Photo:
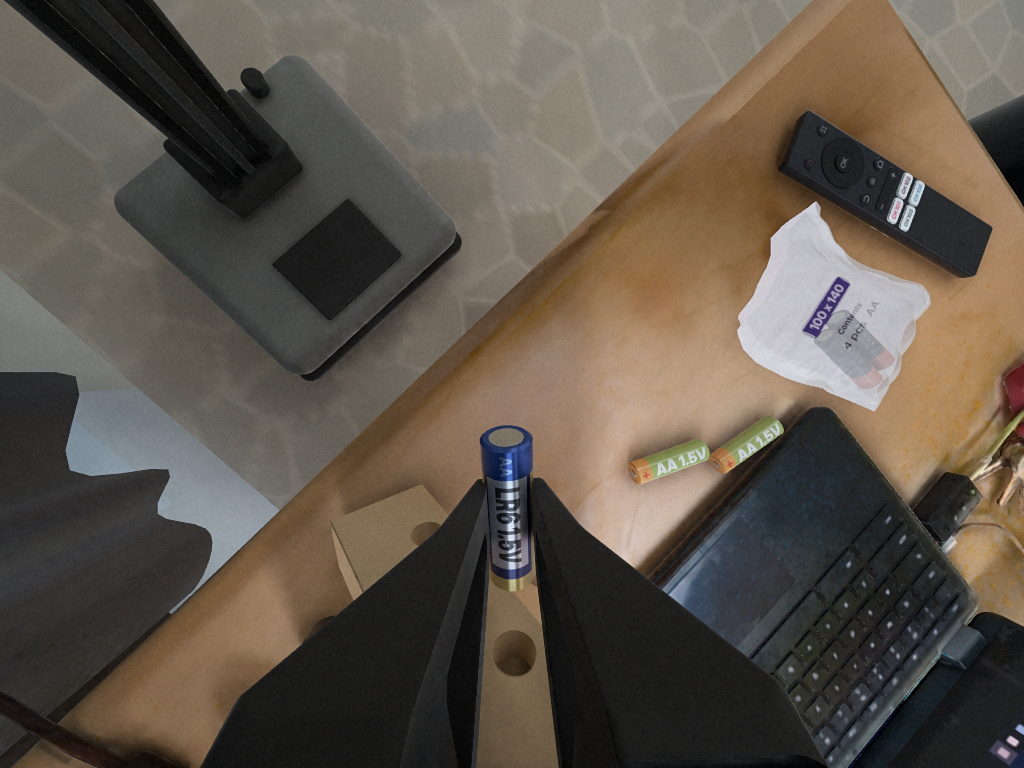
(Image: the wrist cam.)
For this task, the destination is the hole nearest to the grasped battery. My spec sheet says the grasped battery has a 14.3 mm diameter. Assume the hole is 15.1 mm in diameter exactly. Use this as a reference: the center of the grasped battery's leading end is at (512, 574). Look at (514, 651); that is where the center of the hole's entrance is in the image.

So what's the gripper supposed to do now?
Swing the grasped battery's back end 3.9 degrees right, pivoting on its leading end. Move the grasped battery 2 mm right and 4 mm to the near side. Then guide it straight in.
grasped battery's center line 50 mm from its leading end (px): (506, 438)
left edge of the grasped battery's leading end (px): (489, 573)
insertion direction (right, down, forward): [-0.03, 0.91, 0.41]
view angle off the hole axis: 31.3 degrees
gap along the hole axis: 32 mm
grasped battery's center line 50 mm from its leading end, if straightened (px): (518, 440)
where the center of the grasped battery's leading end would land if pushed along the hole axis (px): (509, 638)
